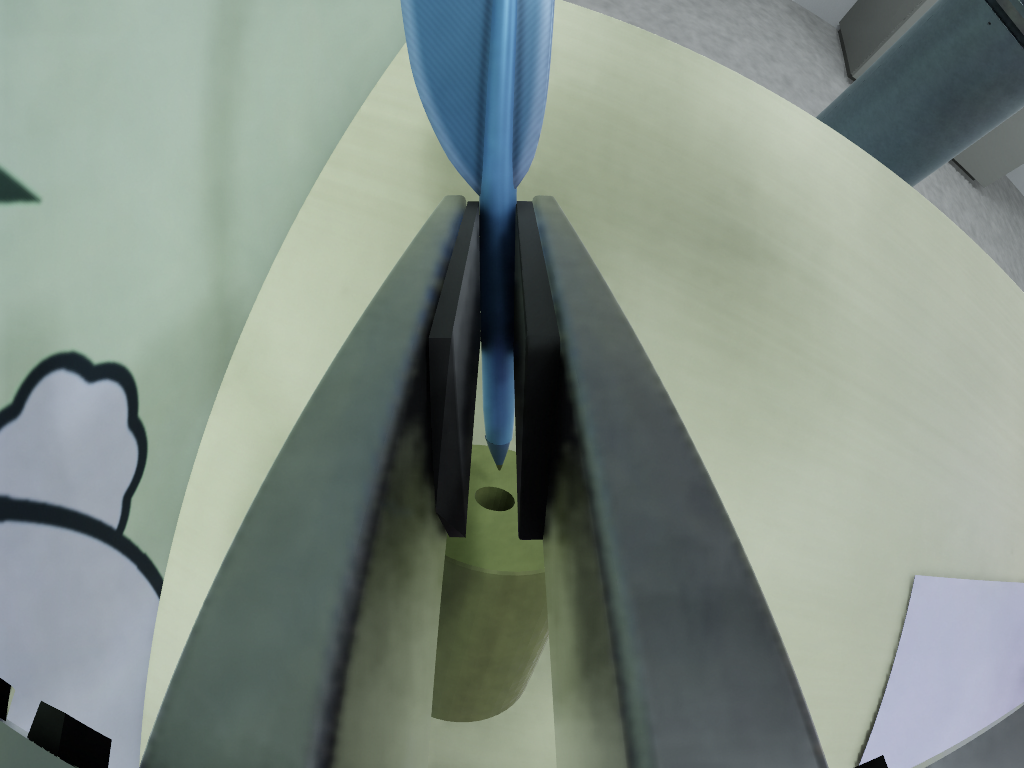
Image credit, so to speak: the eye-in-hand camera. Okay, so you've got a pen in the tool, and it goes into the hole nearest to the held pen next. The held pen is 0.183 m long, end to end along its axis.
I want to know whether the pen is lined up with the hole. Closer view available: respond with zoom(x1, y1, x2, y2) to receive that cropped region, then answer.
zoom(380, 320, 610, 550)
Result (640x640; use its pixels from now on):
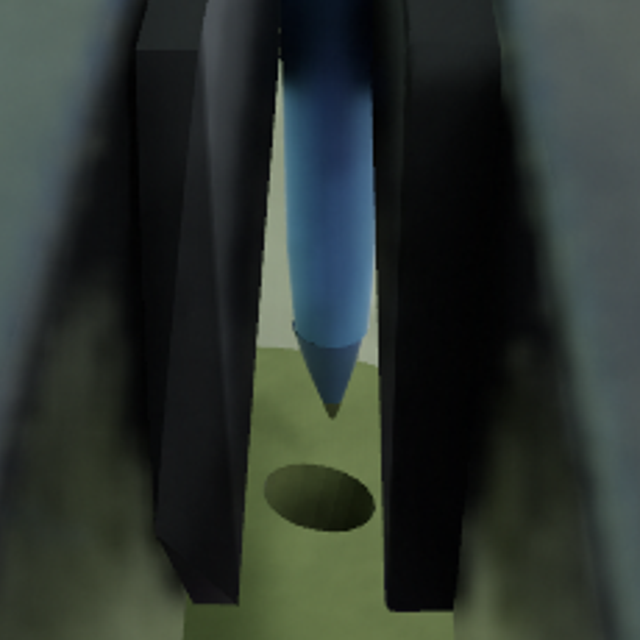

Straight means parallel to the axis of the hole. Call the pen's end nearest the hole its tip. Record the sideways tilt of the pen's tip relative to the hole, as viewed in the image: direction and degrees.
Right, 12°

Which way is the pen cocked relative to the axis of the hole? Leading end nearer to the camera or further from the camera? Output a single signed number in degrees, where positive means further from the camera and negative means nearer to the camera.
6

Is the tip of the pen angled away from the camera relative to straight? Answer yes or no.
yes

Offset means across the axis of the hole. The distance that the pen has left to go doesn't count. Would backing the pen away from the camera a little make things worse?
Yes

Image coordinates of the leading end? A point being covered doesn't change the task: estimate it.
(332, 417)

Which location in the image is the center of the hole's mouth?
(319, 496)

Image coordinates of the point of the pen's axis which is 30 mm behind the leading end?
(324, 78)

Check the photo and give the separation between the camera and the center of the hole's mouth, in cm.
11.1 cm

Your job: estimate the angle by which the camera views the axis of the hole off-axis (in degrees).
54°

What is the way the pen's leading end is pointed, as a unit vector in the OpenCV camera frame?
[0.01, 0.88, 0.47]

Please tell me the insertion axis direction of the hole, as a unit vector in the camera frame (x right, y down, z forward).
[-0.21, 0.90, 0.39]

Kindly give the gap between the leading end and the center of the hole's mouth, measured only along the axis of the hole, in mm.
5 mm

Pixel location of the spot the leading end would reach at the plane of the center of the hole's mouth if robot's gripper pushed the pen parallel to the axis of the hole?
(321, 461)

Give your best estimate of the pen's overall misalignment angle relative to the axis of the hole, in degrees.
13°
